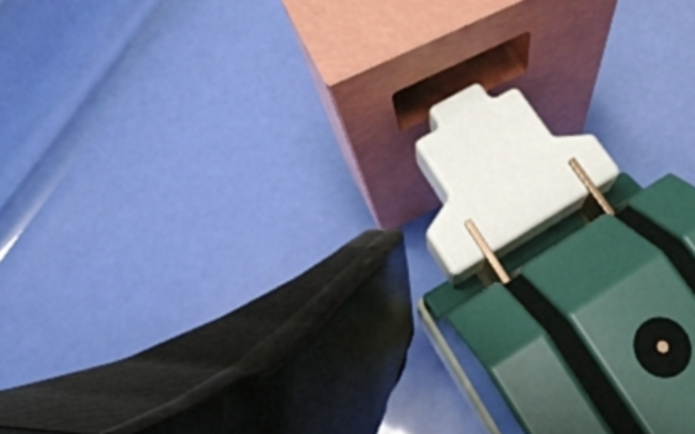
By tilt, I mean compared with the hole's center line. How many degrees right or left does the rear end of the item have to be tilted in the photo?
3° left.
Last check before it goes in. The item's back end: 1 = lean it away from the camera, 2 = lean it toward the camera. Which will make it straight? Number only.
2
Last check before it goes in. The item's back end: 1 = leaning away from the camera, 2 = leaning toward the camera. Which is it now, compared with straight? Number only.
1
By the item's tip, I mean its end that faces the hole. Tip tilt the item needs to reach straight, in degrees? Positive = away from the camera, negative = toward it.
+3°
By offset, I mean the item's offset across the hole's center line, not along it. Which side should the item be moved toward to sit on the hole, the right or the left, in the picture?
right
